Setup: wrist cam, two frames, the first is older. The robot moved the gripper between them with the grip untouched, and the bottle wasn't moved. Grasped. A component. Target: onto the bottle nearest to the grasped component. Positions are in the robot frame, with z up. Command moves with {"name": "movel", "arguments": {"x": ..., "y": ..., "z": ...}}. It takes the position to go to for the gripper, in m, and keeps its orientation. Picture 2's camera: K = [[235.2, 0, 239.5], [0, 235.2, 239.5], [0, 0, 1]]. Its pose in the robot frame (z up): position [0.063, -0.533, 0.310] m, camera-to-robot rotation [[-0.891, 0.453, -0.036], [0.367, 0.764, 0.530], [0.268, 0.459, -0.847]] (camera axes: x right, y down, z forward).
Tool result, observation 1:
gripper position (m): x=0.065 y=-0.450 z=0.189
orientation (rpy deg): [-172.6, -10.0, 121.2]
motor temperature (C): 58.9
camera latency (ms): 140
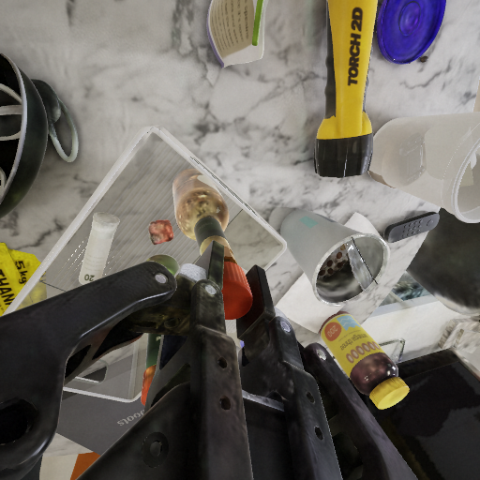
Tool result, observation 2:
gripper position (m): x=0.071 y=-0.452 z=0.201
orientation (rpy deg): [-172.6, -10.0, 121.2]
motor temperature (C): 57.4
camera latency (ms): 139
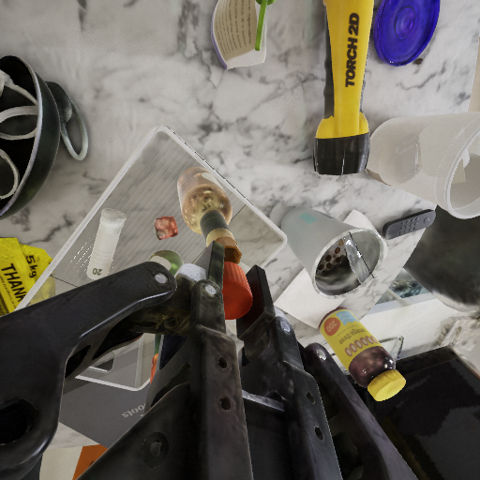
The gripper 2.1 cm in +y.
{"name": "movel", "arguments": {"x": 0.071, "y": -0.431, "z": 0.201}}
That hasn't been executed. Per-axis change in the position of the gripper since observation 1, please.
x=0.006 y=-0.002 z=0.012
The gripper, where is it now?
x=0.071 y=-0.452 z=0.201
